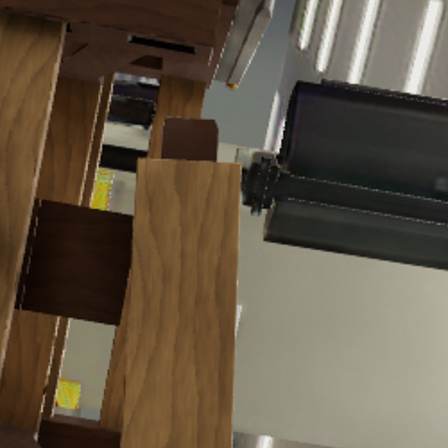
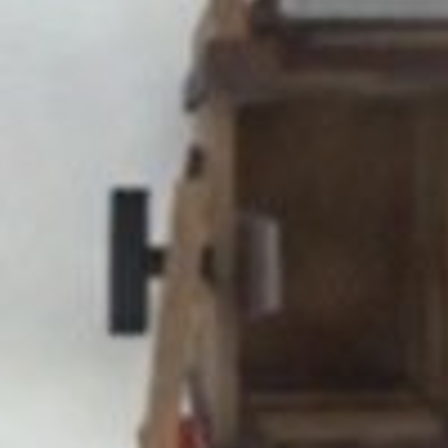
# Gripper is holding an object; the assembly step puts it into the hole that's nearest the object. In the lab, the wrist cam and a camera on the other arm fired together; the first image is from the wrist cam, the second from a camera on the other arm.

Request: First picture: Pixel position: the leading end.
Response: (190, 120)

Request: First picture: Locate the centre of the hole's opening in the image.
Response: (162, 45)

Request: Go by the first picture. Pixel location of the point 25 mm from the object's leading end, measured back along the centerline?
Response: (185, 232)

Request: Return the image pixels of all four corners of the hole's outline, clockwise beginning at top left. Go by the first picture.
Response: (130, 36), (193, 47), (192, 53), (131, 42)

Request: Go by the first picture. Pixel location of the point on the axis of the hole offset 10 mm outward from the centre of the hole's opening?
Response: (154, 87)

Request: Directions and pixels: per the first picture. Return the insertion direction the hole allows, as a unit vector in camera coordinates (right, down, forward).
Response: [0.17, -0.98, 0.05]

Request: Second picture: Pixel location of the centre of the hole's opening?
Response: (228, 85)

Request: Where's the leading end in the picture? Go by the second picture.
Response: (196, 147)

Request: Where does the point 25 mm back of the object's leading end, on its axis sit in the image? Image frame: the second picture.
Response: (185, 239)

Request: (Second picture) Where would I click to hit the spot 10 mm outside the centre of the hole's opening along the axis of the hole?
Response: (229, 121)

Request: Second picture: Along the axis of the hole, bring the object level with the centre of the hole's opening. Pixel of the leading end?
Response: (195, 83)

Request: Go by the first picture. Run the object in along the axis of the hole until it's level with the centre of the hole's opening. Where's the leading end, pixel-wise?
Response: (204, 42)

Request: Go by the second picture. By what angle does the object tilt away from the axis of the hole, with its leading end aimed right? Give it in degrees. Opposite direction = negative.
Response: +8

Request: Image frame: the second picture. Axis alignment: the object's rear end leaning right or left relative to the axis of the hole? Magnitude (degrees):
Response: 8° left

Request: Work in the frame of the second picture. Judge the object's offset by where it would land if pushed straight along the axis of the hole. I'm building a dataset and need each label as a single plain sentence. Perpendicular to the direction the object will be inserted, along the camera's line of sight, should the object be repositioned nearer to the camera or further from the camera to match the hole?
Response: It should be repositioned further from the camera.

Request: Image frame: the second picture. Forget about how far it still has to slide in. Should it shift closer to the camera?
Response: No

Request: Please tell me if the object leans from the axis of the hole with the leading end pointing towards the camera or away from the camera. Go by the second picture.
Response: away

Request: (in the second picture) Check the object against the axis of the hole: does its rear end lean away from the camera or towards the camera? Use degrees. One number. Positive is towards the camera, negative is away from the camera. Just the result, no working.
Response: +8

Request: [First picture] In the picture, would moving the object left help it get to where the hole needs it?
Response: Yes

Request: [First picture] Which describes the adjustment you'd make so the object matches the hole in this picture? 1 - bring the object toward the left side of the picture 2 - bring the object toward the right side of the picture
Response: 1
